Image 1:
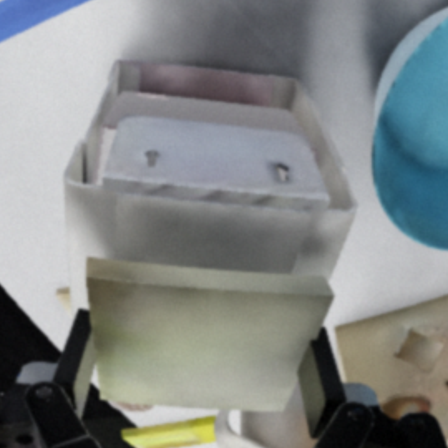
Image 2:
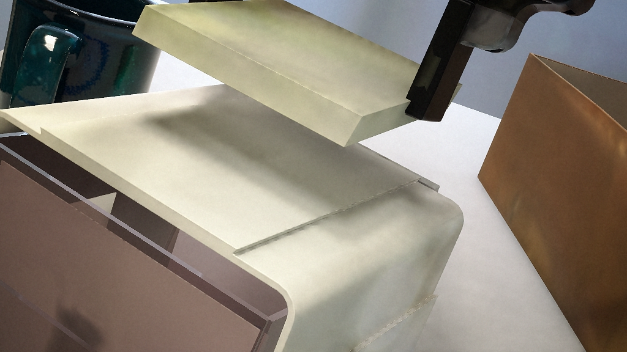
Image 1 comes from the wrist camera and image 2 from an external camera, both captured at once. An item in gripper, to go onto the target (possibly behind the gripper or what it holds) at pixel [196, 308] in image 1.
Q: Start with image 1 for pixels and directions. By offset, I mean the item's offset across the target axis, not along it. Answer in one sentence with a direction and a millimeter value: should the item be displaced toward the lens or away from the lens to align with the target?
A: It should be displaced 13.0 mm away from the lens.
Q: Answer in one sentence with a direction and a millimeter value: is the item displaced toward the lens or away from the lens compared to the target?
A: It is displaced 13.0 mm toward the lens.
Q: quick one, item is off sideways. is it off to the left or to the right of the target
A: to the right
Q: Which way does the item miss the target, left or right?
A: right
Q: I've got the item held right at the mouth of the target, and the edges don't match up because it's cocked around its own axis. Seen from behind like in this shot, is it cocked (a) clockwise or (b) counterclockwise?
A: b
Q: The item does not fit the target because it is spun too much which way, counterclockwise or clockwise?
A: counterclockwise
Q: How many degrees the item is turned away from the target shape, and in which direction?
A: 2° counterclockwise
